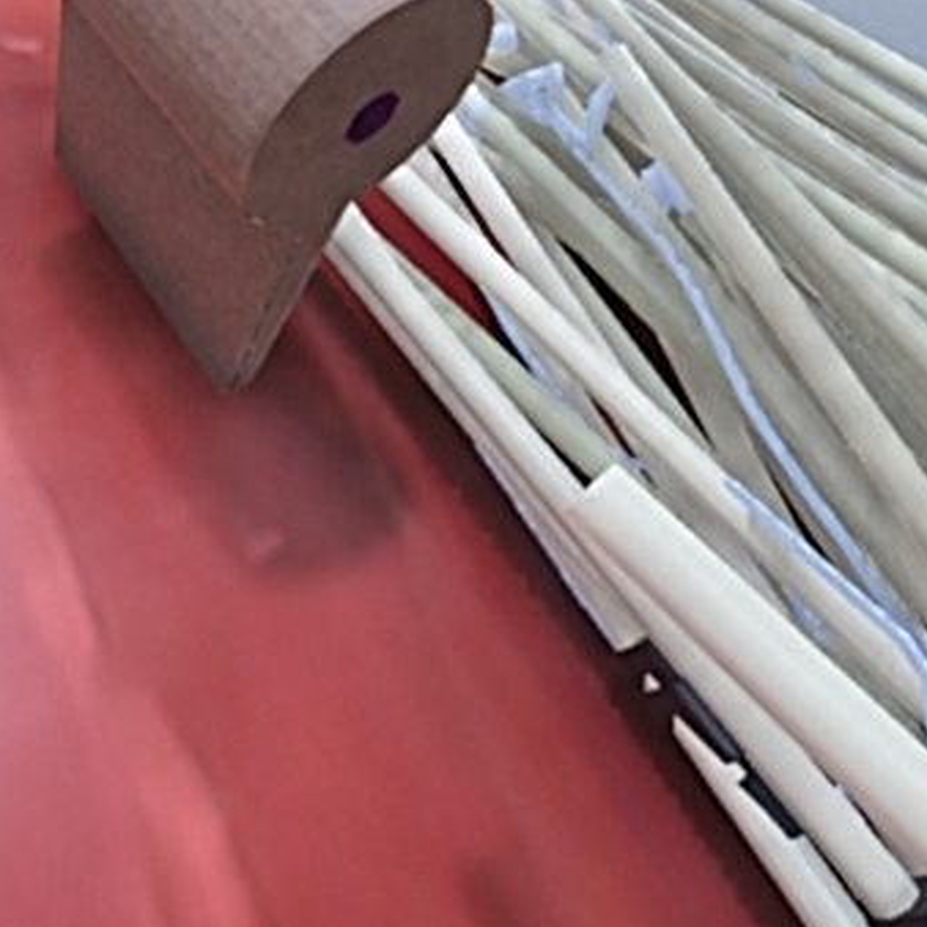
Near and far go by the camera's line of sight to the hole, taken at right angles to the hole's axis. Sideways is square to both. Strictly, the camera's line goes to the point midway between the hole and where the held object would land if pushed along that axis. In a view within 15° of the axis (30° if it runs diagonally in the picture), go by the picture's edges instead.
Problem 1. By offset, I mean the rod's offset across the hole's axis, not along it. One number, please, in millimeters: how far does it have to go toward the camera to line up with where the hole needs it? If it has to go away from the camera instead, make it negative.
-7.2 mm
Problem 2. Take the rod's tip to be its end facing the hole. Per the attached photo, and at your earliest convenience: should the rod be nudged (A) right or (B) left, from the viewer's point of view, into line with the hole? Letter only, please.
A
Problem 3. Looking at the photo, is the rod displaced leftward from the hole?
Yes
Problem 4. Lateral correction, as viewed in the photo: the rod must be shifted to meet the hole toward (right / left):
Right
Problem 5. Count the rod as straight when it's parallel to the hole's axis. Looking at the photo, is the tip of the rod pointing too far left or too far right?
It's pointing too far left.
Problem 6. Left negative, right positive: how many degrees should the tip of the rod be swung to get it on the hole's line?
6°
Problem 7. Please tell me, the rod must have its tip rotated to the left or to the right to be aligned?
To the right.
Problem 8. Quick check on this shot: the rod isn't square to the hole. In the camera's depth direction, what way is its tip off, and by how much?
Away from the camera, 4°
